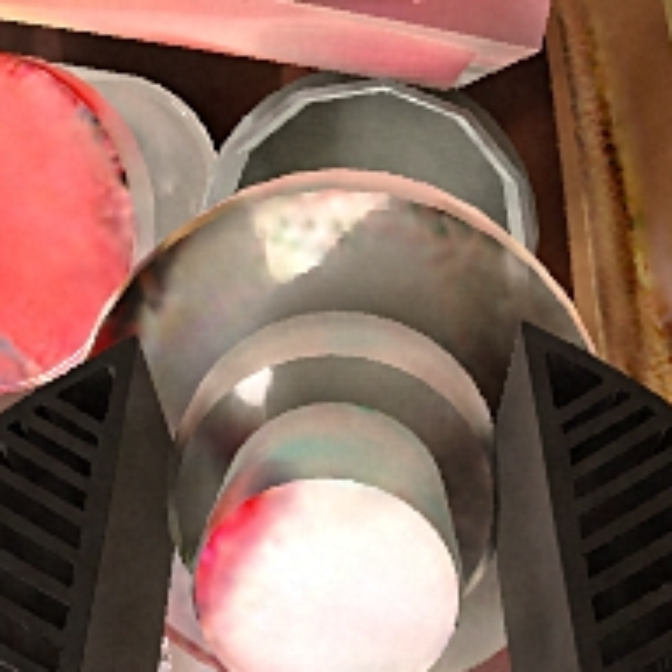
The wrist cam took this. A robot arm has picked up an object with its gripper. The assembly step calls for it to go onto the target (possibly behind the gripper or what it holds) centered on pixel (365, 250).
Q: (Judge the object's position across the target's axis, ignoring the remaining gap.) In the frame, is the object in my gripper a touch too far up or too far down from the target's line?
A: down
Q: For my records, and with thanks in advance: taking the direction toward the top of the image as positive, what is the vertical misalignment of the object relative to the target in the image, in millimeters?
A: -16.0 mm
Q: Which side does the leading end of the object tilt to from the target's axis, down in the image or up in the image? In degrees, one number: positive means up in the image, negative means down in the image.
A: -1.2
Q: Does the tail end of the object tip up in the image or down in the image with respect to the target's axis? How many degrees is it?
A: 1.2° up
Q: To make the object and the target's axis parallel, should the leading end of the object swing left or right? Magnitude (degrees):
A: 1.3° right
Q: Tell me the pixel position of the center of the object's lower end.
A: (342, 410)
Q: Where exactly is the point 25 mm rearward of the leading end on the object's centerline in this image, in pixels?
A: (337, 473)
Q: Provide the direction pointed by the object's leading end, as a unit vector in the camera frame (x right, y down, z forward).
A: [0.03, -0.06, 1.00]
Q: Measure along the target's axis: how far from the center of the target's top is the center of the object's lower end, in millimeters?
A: Unclear when looking along the axis: roughly 23 to 40 mm. A side view would settle it.
